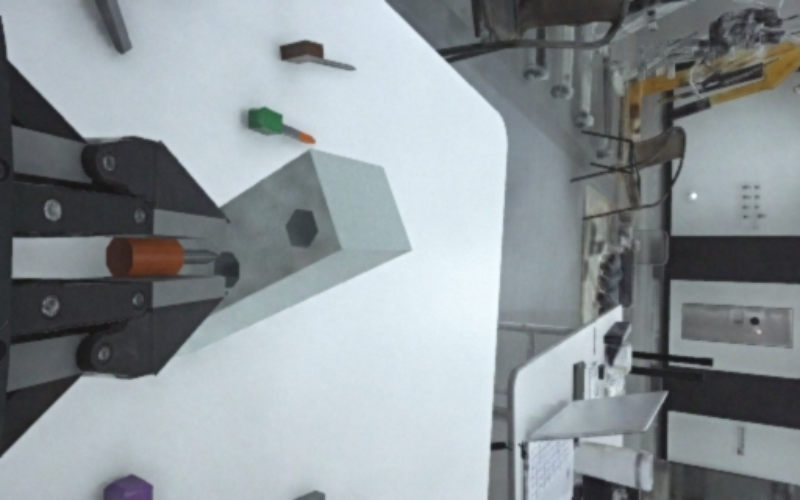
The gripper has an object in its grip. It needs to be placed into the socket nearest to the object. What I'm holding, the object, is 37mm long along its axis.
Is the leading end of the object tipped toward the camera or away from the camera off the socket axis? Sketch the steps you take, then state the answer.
Leading end at (216, 256)
30 mm back along its center line: (140, 257)
If it were straight, that would be at (136, 257)
The difference has a component of 3.7 px toward the camera
At about 2.06 px/mm, that's 3.7 / 2.06 = 1.8 mm
Its tail end leans asin(1.8 / 30) = 3° that way, so its leading end points away from the camera
So: away
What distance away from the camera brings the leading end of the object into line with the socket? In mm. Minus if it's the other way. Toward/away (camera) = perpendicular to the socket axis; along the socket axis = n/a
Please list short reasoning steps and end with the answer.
Leading end at (216, 256), socket at (226, 270)
Gap along the axis ≈ 7.8 mm
Pushed straight in, it lands at (234, 256)
Its miss has a component of 8.0 px toward the camera
Scale that way ≈ 1.94 px/mm
Offset = 8.0 / 1.94 = 4.1 mm
So: 4.1
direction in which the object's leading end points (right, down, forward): [0.46, 0.01, 0.89]
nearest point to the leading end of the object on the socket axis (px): (209, 271)
